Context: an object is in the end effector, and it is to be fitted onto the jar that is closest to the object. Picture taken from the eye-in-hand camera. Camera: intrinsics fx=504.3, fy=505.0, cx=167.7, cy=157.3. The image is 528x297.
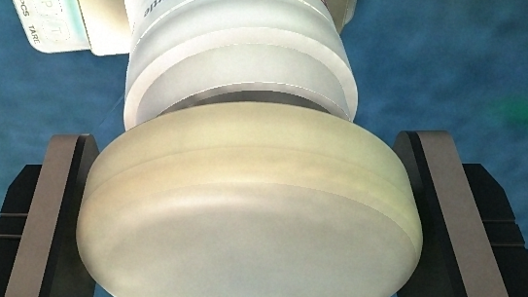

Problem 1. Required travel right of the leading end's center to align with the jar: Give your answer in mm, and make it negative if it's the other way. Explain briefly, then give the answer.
Leading end at (240, 207), jar at (243, 162)
Gap along the axis ≈ 13.6 mm
Pushed straight on, it lands at (234, 148)
Its miss has a component of 7.4 px left
Scale that way ≈ 5.1 px/mm
Offset = 7.4 / 5.1 = 1.5 mm
So: +1.5
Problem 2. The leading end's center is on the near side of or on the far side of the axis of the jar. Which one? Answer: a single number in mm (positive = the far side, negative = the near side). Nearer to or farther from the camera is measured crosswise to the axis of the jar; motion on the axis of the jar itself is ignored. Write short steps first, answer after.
Leading end at (240, 207), jar at (243, 162)
Gap along the axis ≈ 13.6 mm
Pushed straight on, it lands at (234, 148)
Its miss has a component of 15.2 px to the near side
Scale that way ≈ 3.1 px/mm
Offset = 15.2 / 3.1 = 4.9 mm
So: -4.9
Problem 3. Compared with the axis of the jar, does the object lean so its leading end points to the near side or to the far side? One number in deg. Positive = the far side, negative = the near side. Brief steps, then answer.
If it were straight, the object would be seen about 58° from end-on
It's seen about 58° from end-on
Its back end leans 58 - 58 = 0°
So: 0
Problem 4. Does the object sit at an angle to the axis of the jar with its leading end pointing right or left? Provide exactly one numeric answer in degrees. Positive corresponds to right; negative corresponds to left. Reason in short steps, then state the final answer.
Leading end at (240, 207)
10 mm back along its center line: (241, 259)
If it were straight, that would be at (246, 258)
The difference has a component of 4.9 px left
At about 6.08 px/mm, that's 4.9 / 6.08 = 0.8 mm
Its back end leans asin(0.8 / 10) = 5° that way, so its leading end points right
So: +5
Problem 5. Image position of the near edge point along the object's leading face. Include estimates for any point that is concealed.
(227, 100)
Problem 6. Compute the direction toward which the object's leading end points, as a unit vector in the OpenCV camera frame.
[0.08, -0.80, 0.60]
